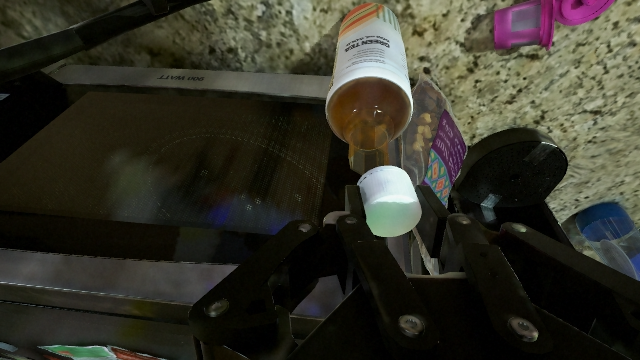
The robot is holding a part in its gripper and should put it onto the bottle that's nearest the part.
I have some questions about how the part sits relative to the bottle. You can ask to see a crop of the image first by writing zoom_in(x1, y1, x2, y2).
zoom_in(310, 120, 450, 260)
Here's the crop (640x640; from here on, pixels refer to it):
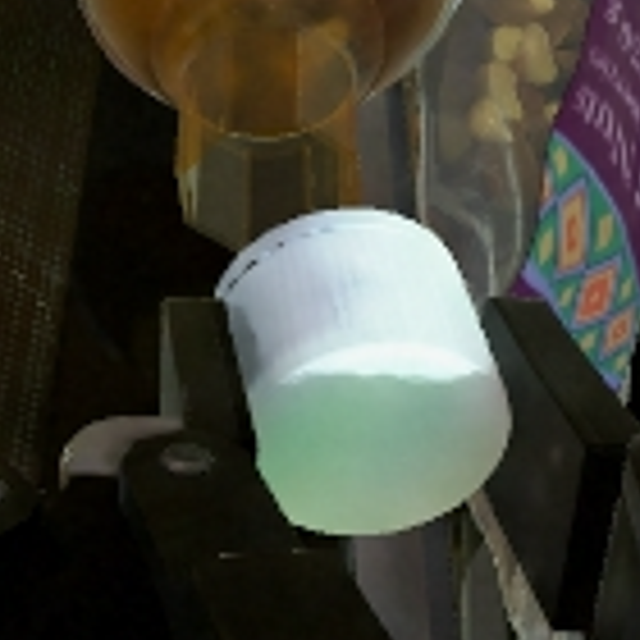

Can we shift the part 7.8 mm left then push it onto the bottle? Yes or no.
No. Tilt the part's tail end 5° left and 5° to the far side, pivoting on its leading end. Then make that move, and guide it straight on.
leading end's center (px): (334, 307)
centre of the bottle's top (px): (269, 190)
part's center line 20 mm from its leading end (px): (357, 424)
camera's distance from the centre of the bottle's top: 19.3 cm
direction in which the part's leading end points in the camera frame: [0.03, -0.64, 0.77]
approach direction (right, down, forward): [0.11, -0.71, 0.70]
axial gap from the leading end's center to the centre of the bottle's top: 22.2 mm
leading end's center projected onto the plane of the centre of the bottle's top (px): (328, 187)
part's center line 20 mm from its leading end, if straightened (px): (340, 436)
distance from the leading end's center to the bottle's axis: 7.8 mm
